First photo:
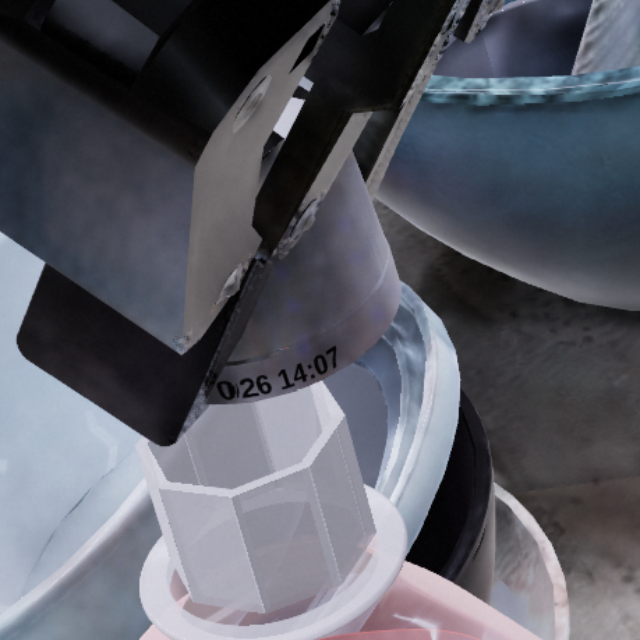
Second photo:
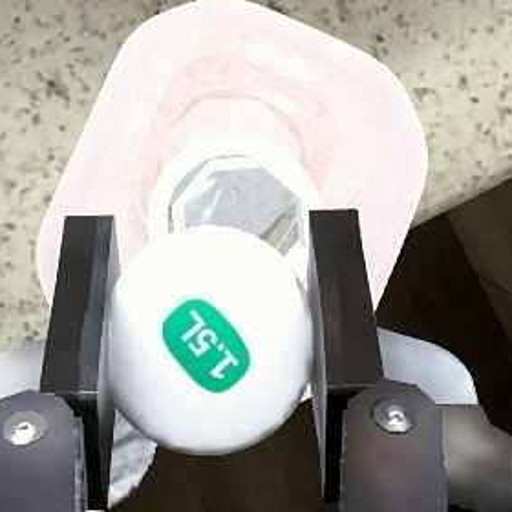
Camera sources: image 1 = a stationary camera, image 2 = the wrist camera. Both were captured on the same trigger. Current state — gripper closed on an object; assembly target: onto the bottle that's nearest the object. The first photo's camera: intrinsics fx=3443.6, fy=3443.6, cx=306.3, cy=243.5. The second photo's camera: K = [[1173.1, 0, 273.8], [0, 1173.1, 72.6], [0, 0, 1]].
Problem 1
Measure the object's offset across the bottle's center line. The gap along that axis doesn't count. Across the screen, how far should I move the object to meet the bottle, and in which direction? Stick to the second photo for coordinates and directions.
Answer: 5.4 mm to the right
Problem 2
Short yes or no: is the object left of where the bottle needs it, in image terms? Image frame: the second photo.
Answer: Yes
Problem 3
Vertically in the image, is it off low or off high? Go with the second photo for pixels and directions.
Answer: Low
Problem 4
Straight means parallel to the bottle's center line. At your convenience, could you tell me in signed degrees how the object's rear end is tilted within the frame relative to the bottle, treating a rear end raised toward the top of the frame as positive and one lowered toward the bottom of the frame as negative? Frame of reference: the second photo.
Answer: +2°
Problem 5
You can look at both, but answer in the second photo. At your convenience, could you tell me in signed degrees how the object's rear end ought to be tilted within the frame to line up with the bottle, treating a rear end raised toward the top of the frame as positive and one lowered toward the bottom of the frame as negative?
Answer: -2°
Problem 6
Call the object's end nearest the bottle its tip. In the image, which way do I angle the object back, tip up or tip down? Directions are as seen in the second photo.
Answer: Tip up
